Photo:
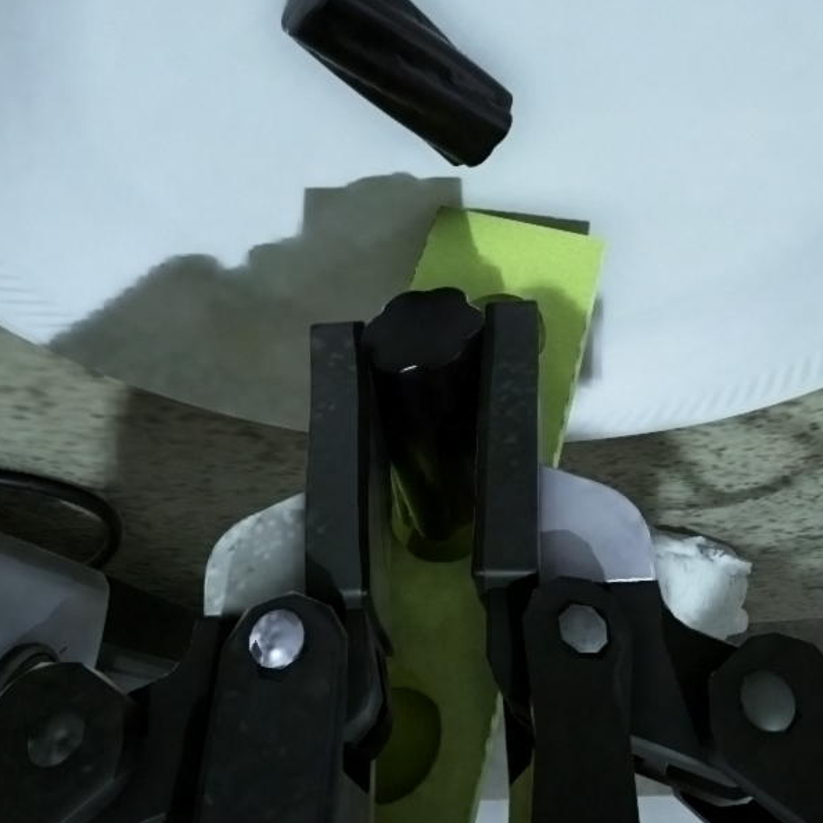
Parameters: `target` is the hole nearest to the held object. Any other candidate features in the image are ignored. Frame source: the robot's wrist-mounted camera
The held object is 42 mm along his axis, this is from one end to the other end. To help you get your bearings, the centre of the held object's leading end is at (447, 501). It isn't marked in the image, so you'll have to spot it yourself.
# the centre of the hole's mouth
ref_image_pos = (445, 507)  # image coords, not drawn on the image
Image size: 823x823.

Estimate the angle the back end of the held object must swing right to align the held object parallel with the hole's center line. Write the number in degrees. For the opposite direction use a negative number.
1

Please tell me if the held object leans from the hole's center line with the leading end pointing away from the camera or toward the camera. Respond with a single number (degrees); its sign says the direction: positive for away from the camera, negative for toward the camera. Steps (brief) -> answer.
If it were straight, the held object would be seen about 19° from end-on
It's seen about 33° from end-on
Its back end leans 33 - 19 = 14° away from the camera, so its leading end points toward the camera
Final answer: -14
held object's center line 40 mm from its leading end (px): (416, 330)
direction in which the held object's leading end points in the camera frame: [0.05, 0.71, 0.70]
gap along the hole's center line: 3.0 mm
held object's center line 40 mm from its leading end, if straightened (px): (432, 393)
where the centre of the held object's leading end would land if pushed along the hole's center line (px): (448, 507)
